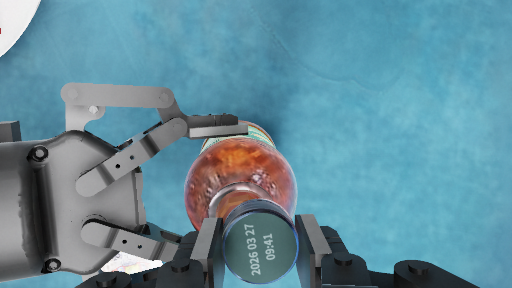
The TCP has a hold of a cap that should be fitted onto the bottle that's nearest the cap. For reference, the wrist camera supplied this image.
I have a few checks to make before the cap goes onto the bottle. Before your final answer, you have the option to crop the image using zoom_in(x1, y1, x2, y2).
zoom_in(200, 158, 330, 288)
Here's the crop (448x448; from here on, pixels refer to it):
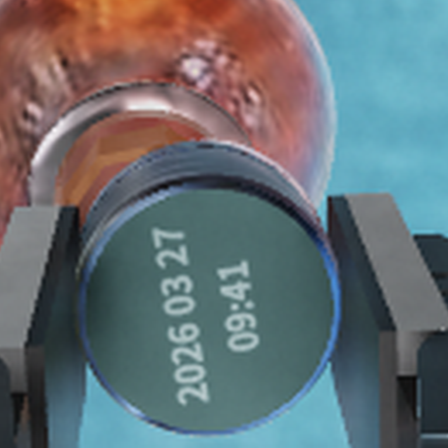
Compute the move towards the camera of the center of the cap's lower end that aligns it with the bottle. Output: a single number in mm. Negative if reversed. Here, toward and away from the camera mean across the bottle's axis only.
-2.6
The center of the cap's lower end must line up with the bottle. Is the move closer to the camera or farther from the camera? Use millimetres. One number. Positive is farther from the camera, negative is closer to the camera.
2.6
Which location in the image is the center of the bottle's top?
(148, 230)
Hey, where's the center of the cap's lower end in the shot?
(202, 261)
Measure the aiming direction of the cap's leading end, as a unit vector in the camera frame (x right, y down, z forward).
[-0.04, -0.10, 0.99]
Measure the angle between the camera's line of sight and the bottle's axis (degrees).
19°
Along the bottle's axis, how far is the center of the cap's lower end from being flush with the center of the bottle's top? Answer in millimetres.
20.7 mm
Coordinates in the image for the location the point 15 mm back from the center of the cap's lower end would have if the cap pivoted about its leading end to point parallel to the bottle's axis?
(209, 312)
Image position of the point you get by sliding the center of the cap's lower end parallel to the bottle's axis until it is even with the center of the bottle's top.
(194, 206)
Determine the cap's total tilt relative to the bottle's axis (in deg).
1°
